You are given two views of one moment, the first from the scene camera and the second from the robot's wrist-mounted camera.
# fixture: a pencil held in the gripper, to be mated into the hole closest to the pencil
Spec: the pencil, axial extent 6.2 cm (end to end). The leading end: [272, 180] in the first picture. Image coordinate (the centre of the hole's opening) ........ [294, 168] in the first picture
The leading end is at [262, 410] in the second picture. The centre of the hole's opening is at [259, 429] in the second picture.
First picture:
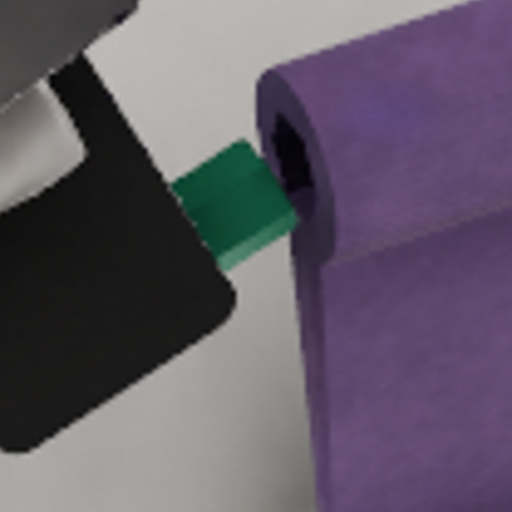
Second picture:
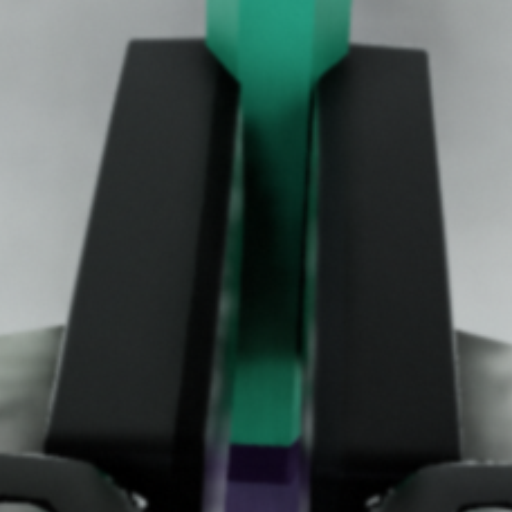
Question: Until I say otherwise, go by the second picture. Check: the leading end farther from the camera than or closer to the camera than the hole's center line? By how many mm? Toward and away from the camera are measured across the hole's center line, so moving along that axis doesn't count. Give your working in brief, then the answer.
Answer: The second picture: leading end at [262, 410], hole at [259, 429]
The first picture: leading end at [272, 180], hole at [294, 168]
Let g be the gap along the axis, d the offset away from the second picture's camera, and s the offset to the right in the second picture
s ≈ 0.1 mm
In the second picture it looks 1.3 mm out along the axis: 0.46 g + 0.89 d = 1.3
In the first picture it looks 1.8 mm out along the axis: 0.96 g + 0.17 d + 0.22 s = 1.8
Solving: g = 1.8 mm, d = 0.6 mm
=> 0.6 mm farther
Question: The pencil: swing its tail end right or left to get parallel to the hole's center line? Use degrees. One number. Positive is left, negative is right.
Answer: -1
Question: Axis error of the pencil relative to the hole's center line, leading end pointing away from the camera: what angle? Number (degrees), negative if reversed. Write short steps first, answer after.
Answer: If it were straight, the pencil would be seen about 28° from end-on
It's seen about 47° from end-on
Its tail end leans 47 - 28 = 19° farther from the camera, so its leading end points closer to the camera
=> -19
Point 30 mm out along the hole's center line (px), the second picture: [278, 175]
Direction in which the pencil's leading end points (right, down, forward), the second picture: [-0.07, 0.82, 0.57]
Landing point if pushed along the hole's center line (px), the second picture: [261, 423]
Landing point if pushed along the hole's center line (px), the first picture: [294, 172]
